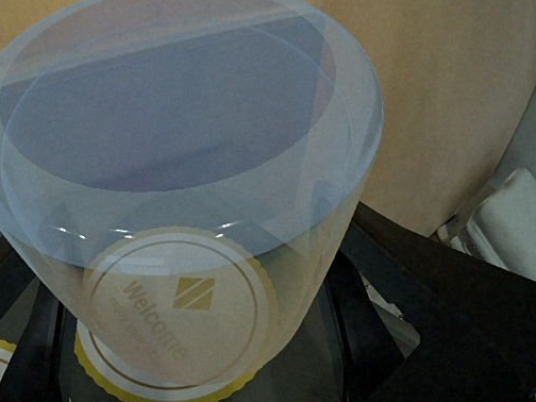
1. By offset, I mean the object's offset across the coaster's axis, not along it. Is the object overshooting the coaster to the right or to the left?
right
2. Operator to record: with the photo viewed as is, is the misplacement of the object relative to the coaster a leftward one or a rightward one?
Rightward
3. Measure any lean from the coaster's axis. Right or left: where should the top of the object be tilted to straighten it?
right
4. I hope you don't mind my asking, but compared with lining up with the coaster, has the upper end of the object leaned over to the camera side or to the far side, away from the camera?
Camera side
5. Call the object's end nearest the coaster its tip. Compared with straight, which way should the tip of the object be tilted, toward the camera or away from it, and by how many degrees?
Toward the camera, 5°
